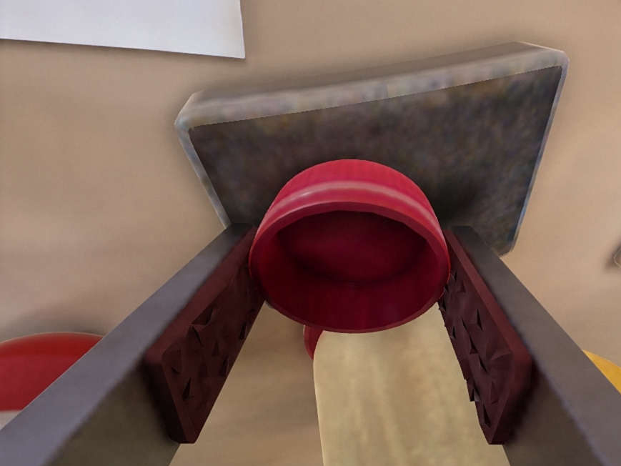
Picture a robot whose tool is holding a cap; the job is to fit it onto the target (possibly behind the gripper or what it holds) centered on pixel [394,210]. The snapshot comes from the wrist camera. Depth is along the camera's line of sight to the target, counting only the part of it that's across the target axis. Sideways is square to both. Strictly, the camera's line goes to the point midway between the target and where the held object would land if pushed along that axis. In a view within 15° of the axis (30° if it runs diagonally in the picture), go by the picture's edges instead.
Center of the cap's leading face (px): (353, 228)
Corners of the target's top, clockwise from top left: (167, 119), (579, 51), (513, 258), (269, 317)
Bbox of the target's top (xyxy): [167, 51, 579, 317]
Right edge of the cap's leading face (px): (430, 207)
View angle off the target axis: 38.2 degrees
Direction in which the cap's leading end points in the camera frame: [0.01, -0.69, 0.73]
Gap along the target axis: 7 mm
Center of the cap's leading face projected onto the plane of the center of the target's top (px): (347, 212)

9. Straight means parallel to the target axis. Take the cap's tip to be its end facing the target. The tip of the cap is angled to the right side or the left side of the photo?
It is angled to the right side.

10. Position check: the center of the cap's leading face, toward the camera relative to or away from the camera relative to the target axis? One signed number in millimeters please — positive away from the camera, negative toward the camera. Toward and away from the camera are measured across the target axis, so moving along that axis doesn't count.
-6

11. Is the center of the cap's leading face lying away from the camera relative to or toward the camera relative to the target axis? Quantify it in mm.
Toward, 6 mm
